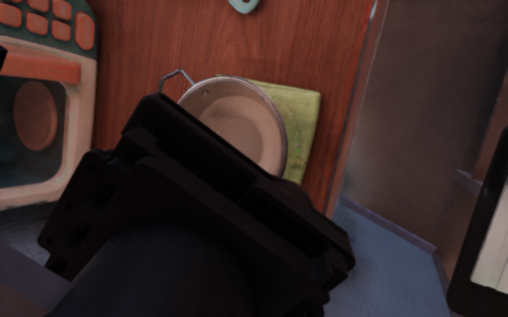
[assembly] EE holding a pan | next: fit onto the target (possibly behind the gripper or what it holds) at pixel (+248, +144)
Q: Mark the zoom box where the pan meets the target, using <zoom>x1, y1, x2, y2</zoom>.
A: <zoom>160, 10, 420, 270</zoom>
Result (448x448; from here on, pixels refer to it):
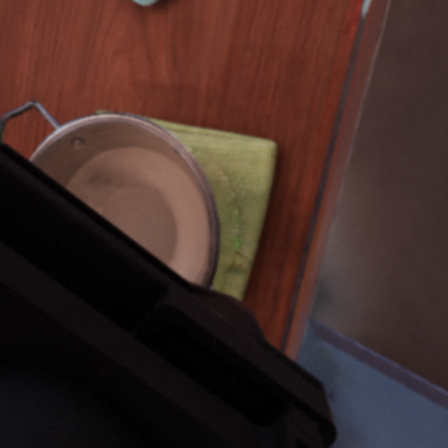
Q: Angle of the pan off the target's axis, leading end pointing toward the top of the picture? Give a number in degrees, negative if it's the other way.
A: +0.4
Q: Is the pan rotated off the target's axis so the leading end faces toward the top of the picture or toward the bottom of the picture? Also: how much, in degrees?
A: 0.4° up
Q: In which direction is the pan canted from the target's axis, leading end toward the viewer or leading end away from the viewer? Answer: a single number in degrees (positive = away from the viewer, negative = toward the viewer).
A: +0.7
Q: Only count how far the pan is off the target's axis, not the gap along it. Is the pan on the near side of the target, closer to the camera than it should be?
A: Yes
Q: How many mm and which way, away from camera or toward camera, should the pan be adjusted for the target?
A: 7 mm away from the camera.
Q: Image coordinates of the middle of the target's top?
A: [152, 231]
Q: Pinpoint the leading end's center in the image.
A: [137, 231]
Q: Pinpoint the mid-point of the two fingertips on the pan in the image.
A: [206, 339]
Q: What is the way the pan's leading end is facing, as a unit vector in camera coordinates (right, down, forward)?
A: [0.42, -0.09, 0.90]
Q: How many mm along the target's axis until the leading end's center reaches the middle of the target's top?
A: 30 mm
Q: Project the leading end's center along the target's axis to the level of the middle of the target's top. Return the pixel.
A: [164, 228]
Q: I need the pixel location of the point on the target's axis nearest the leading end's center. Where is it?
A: [124, 233]
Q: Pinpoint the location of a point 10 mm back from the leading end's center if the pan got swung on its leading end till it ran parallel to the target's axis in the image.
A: [126, 232]
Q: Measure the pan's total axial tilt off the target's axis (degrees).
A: 0.8
